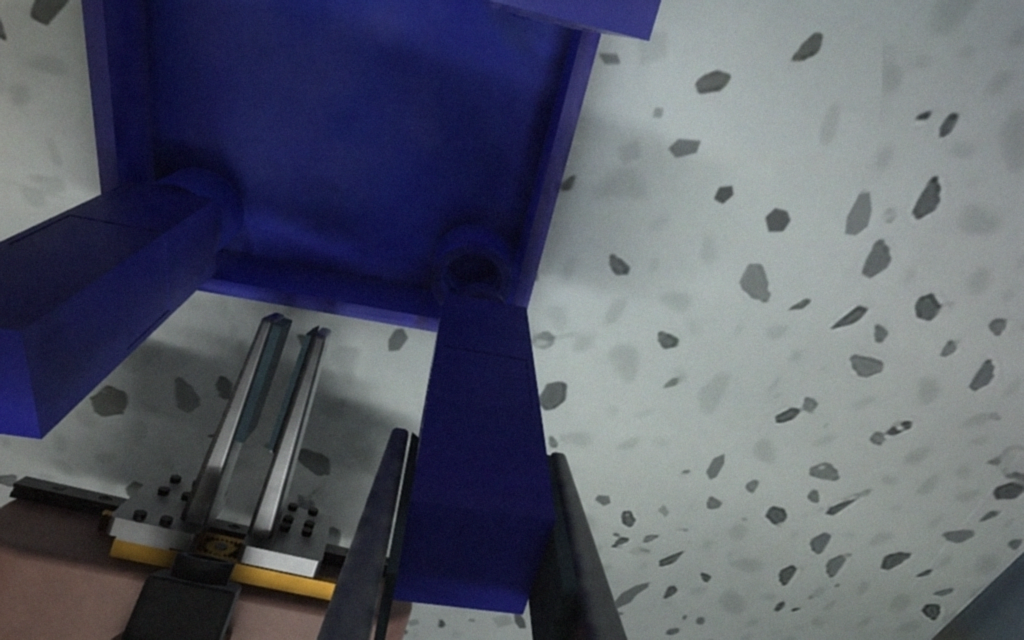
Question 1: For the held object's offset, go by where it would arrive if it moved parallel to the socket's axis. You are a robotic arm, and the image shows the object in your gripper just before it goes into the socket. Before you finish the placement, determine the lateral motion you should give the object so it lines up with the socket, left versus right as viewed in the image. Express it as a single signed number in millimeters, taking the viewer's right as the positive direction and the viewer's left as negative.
-3.2 mm

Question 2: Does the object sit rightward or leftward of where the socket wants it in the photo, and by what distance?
Rightward, 3.2 mm

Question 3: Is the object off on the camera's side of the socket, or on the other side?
the other side
